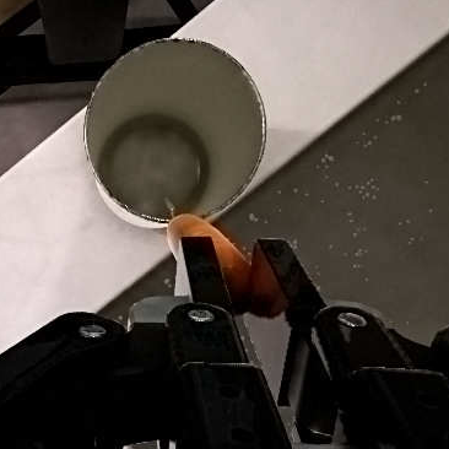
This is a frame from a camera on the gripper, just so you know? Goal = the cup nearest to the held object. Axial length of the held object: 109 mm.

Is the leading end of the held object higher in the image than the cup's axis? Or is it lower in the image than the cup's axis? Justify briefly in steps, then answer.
Bottom at (173, 216), cup at (174, 131)
Gap along the axis ≈ 2.7 mm
Pushed straight in, it lands at (173, 217)
Its miss has a component of 85.8 px toward the bottom of the picture
Scale that way ≈ 2.79 px/mm
Offset = 85.8 / 2.79 = 30.8 mm
=> Lower
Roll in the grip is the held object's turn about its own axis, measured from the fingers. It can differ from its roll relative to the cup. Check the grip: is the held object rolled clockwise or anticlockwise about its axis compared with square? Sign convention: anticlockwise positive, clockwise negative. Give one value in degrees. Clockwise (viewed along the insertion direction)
28
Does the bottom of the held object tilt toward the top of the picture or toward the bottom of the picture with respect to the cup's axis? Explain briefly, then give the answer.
Bottom at (173, 216)
50 mm back along its center line: (194, 242)
If it were straight, that would be at (193, 201)
The difference has a component of 40.7 px toward the bottom of the picture
At about 3.41 px/mm, that's 40.7 / 3.41 = 11.9 mm
Its top leans asin(11.9 / 50) = 14° that way, so its bottom points toward the top of the picture
=> Up
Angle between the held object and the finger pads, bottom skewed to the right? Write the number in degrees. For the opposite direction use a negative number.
-1
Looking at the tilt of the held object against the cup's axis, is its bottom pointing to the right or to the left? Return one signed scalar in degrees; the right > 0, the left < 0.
-1
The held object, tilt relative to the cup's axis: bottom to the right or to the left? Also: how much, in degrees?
1 degree left
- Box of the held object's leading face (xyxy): [163, 196, 183, 236]
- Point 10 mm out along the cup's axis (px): (178, 125)
